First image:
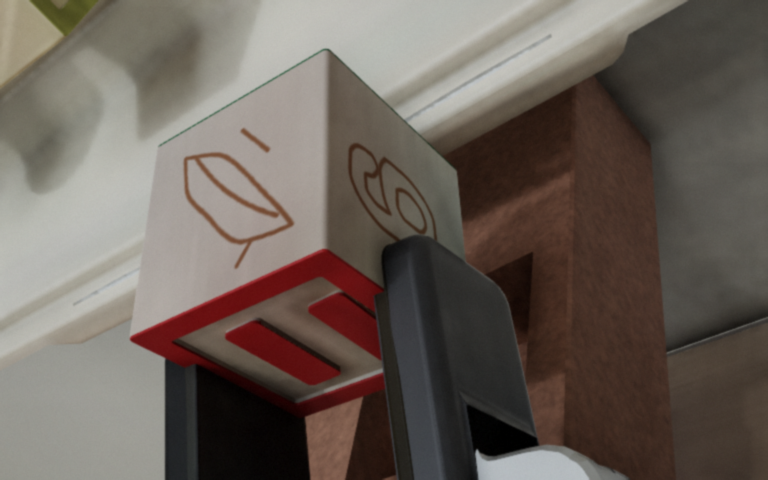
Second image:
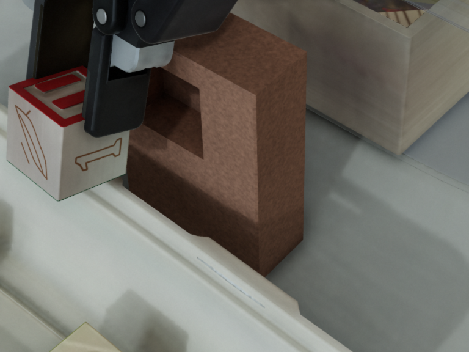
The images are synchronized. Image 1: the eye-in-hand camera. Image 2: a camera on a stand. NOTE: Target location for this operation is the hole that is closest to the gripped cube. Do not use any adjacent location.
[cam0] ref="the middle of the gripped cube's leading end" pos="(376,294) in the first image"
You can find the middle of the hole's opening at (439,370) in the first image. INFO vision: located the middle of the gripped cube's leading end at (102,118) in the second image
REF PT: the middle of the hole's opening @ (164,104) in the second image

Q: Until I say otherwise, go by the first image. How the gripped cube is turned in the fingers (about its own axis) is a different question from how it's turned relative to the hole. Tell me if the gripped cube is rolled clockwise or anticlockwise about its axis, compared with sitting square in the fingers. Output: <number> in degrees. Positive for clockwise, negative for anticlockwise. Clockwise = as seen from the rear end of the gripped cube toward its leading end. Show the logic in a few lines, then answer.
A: Across its leading end, its midline runs from (295,327) to (467,257)
Square in the fingers, that would run from (295,331) to (466,253)
So it's rolled about 2° clockwise
Answer: 2

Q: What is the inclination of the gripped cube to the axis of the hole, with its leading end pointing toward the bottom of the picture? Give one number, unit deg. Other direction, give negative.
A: -4

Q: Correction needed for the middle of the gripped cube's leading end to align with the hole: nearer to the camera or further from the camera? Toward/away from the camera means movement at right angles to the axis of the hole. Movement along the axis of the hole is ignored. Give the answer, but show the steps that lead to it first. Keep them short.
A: The first image: leading end at (376,294), hole at (439,370)
The second image: leading end at (102,118), hole at (164,104)
Let g be the gap along the axis, d the offset away from the first image's camera, and s the offset downward in the first image
s ≈ -2.6 mm
In the first image it looks 13.4 mm out along the axis: 0.83 g + 0.56 d + 0.01 s = 13.4
In the second image it looks -9.7 mm across the axis (down is positive): 0.98 d + 0.19 s = -9.7
Solving: g = 22.5 mm, d = -9.4 mm
Answer: further

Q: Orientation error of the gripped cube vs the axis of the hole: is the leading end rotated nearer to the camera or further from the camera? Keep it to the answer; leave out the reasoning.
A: further

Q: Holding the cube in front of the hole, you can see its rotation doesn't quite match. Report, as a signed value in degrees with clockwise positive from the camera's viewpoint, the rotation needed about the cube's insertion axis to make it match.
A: +2 degrees

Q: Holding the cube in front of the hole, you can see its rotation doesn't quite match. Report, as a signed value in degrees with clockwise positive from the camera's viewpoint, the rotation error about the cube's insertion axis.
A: -2 degrees
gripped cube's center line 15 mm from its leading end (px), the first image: (308,246)
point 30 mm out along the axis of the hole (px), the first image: (307,259)
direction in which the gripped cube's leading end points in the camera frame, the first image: [0.59, 0.45, 0.67]
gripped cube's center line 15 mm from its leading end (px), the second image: (68,130)
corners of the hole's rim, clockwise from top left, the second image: (124,47), (199,88), (203,159), (132,118)
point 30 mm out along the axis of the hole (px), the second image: (106,151)
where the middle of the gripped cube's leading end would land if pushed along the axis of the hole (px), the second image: (146,83)
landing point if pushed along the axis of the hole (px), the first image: (476,379)
